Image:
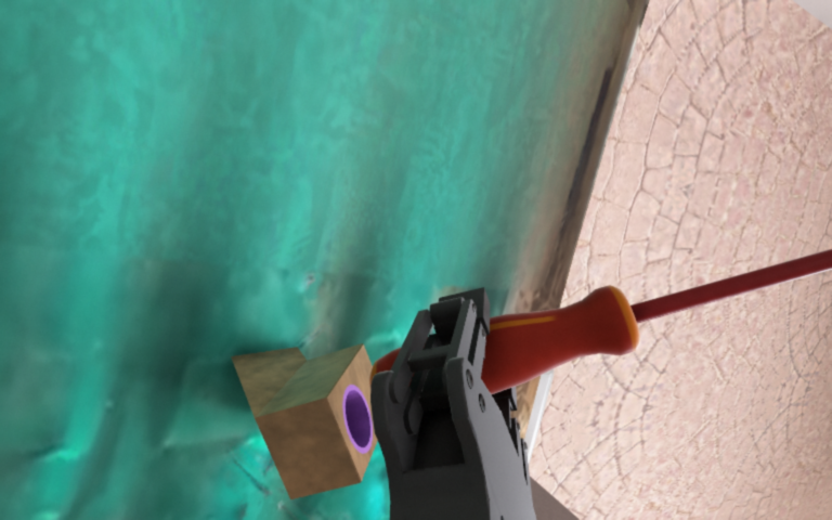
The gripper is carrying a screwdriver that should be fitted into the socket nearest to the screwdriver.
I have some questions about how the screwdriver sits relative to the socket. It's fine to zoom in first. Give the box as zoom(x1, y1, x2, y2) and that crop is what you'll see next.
zoom(150, 20, 650, 520)
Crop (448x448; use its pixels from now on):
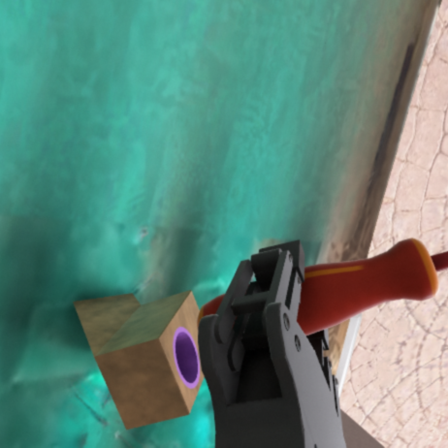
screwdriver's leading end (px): [200, 329]
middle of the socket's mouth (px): [187, 356]
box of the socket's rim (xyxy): [175, 331, 197, 383]
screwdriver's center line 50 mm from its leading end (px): [309, 298]
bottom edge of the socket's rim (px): [192, 383]
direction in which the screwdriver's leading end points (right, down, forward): [-0.93, 0.31, 0.18]
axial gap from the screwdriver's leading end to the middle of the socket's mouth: 23 mm
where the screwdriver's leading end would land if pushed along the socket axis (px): [155, 342]
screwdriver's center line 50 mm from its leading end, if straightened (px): [309, 298]

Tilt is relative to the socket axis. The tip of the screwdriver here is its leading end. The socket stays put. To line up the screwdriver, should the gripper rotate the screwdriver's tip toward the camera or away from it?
Rotate the tip 2° away from the camera.

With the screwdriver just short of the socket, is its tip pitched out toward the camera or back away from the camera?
Out toward the camera

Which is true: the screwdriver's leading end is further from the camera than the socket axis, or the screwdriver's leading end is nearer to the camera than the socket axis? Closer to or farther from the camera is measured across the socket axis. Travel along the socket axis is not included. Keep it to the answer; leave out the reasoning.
nearer

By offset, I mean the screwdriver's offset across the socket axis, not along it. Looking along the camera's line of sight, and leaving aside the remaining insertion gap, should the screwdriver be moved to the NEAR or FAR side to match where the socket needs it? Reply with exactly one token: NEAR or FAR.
FAR
